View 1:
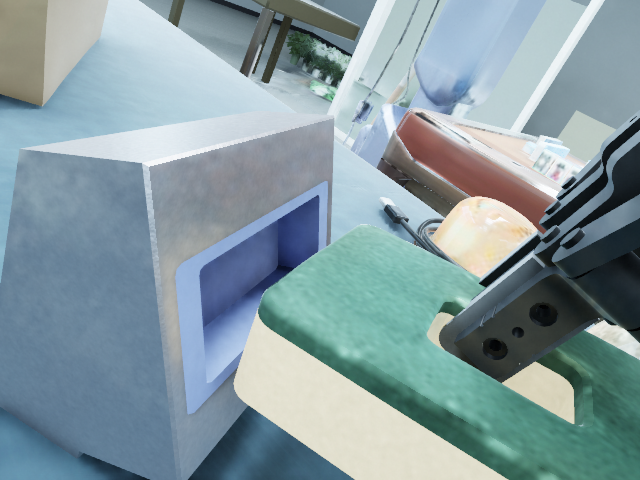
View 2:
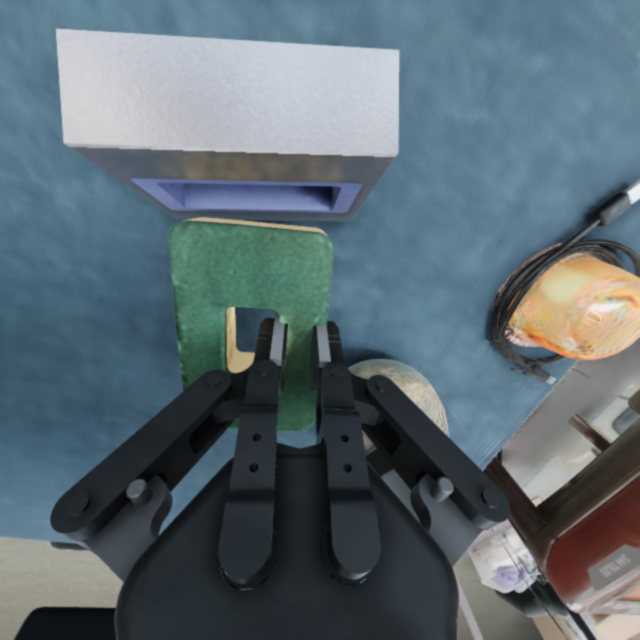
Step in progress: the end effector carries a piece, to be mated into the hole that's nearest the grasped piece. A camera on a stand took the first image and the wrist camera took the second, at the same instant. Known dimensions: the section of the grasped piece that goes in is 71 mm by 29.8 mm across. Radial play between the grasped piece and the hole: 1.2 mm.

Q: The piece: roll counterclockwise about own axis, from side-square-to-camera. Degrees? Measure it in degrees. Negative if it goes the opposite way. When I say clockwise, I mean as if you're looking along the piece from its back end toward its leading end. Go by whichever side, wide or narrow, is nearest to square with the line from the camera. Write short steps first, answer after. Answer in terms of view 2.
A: Across its leading end, its midline runs from [185, 217] to [326, 230]
Square to the camera, that would run from [183, 217] to [325, 229]
So it's rolled about 7° counterclockwise
So: 7
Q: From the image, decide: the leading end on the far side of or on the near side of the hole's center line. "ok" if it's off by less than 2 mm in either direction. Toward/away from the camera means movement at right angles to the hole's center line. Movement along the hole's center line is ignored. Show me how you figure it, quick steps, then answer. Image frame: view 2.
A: View 2: leading end at [257, 224], hole at [256, 198]
View 1: leading end at [304, 289], hole at [273, 272]
Let g be the gap along the axis, d the offset away from view 2's camera, and s the offset to the right in view 2
s ≈ 0.4 mm
In view 2 it looks 11.0 mm out along the axis: 0.95 g + 0.32 d = 11.0
In view 1 it looks 3.1 mm across the axis (down is positive): 0.94 d - 0.34 s = 3.1
Solving: g = 10.4 mm, d = 3.4 mm
So: Far side
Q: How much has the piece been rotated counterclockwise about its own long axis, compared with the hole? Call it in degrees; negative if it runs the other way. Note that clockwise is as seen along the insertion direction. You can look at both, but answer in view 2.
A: -1
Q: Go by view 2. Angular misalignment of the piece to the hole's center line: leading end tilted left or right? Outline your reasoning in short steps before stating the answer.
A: Leading end at [257, 224]
50 mm back along its center line: [256, 322]
If it were straight, that would be at [260, 330]
The difference has a component of 4.2 px left
At about 2.02 px/mm, that's 4.2 / 2.02 = 2.1 mm
Its back end leans asin(2.1 / 50) = 2° that way, so its leading end points right
So: Right
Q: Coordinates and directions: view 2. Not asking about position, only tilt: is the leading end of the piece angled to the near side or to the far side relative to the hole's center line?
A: Near side
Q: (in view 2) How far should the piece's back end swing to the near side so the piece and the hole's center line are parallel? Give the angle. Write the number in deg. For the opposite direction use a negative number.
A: 18
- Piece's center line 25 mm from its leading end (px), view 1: [377, 331]
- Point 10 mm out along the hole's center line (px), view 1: [303, 278]
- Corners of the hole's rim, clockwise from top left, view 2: [154, 182], [342, 186], [332, 210], [186, 208]
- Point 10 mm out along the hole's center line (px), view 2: [256, 221]
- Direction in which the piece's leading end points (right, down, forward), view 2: [0.10, -0.93, -0.37]
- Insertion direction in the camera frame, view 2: [-0.01, -1.00, -0.07]
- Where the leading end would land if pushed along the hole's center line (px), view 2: [257, 201]
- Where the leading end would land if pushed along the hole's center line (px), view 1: [273, 282]
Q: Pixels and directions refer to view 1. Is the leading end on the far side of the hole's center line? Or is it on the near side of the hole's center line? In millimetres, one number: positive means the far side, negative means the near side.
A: 1.6
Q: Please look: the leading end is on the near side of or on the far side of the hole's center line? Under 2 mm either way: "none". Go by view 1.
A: none
